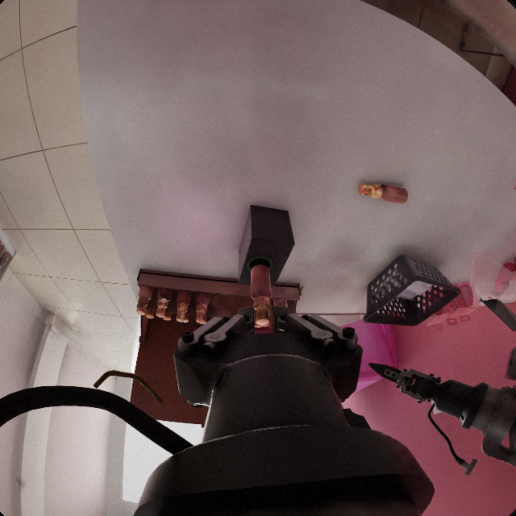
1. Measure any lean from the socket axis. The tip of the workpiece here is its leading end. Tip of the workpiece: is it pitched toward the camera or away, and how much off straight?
Toward, 3°
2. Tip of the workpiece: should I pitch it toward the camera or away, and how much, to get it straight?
Away, 3°
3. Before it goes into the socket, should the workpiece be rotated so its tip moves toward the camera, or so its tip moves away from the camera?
It should be rotated so its tip moves away from the camera.
